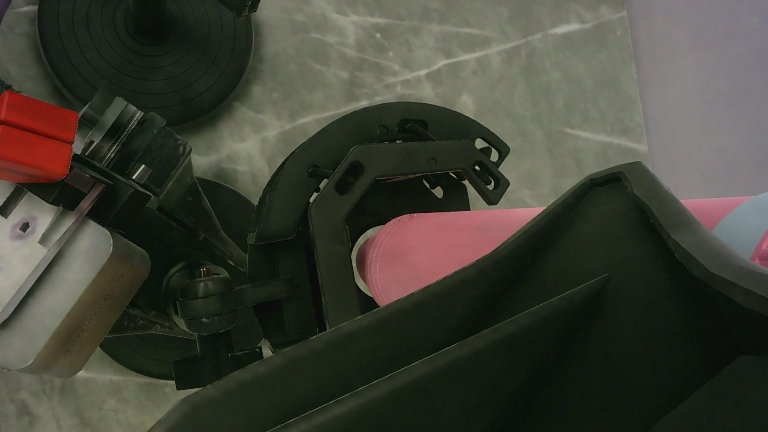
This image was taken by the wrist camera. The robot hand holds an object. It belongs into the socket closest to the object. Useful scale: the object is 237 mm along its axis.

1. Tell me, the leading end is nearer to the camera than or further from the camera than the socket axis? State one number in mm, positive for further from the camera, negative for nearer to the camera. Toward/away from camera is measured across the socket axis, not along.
-7.3

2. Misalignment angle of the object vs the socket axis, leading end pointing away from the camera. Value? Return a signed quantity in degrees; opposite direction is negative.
-1

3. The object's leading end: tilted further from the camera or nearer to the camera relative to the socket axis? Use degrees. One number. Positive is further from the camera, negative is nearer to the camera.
-1
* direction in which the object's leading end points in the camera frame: [-0.32, 0.00, 0.95]
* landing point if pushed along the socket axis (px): (369, 259)
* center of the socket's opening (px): (389, 262)
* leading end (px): (376, 260)
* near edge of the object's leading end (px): (353, 257)
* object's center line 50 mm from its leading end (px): (432, 270)
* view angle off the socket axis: 18 degrees
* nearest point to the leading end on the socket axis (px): (396, 263)

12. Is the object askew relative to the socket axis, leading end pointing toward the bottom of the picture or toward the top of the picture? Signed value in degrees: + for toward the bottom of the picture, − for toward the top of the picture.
-1
